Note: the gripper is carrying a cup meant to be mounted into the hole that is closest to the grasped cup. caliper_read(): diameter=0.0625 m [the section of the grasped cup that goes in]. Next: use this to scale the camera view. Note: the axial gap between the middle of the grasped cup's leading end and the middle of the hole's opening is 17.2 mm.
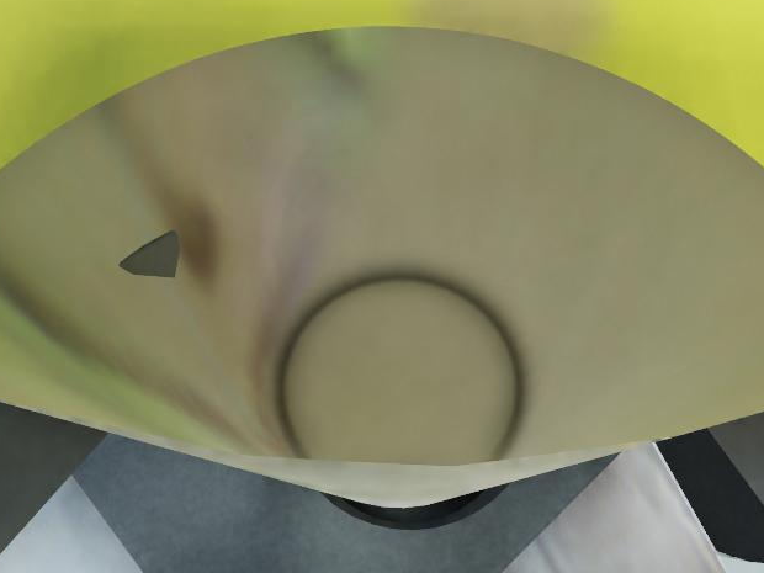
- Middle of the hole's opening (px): (411, 395)
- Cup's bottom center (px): (400, 380)
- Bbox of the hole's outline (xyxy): [282, 276, 538, 528]
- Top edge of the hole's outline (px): (412, 275)
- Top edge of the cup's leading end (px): (401, 273)
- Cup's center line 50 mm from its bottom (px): (402, 254)
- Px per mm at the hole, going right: 4.0
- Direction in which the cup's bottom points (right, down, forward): [-0.04, 0.42, 0.91]
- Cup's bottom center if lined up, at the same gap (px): (413, 381)
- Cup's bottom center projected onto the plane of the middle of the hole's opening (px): (400, 393)
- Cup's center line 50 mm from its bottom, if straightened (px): (400, 308)
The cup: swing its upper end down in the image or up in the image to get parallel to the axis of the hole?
Down
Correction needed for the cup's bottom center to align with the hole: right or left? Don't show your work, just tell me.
Right
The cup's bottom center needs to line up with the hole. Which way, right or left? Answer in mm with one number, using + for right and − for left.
2.8
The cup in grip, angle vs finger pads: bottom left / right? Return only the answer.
Left
